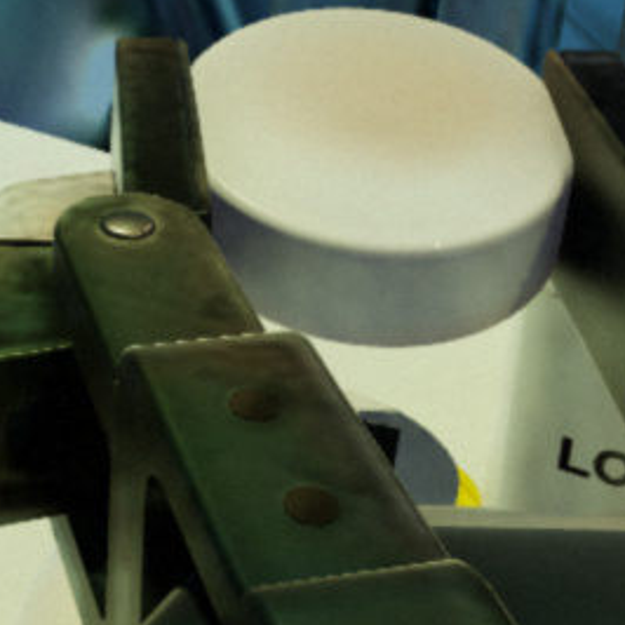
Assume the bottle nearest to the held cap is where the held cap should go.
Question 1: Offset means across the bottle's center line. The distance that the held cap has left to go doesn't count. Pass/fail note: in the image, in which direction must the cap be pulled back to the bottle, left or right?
Left
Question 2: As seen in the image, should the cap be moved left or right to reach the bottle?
Left
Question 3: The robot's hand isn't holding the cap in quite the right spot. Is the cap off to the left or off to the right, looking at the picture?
It's off to the right.
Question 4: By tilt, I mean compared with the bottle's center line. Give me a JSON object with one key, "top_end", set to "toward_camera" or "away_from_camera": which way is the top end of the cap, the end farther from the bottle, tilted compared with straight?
{"top_end": "toward_camera"}
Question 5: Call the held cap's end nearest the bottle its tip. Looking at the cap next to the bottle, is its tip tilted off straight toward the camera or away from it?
Its tip is tilted off away from the camera.
